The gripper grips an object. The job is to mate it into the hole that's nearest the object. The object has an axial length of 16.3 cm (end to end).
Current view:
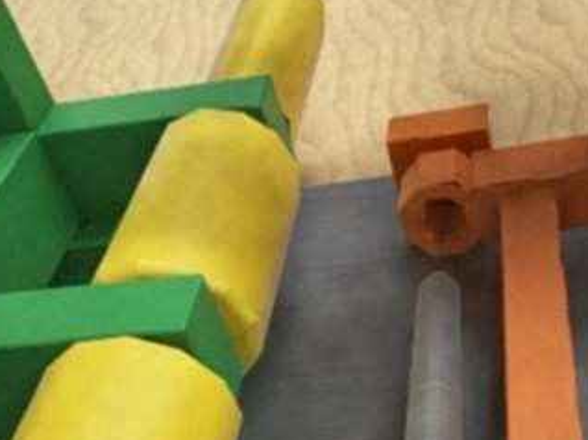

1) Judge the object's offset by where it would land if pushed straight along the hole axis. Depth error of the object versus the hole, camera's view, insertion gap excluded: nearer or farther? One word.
farther

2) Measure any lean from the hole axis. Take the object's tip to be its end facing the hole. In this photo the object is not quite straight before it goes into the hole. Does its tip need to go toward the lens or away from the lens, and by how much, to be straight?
Toward the lens, 15°

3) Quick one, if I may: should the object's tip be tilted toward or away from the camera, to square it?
Toward

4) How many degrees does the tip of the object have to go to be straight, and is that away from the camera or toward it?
15°, toward the camera
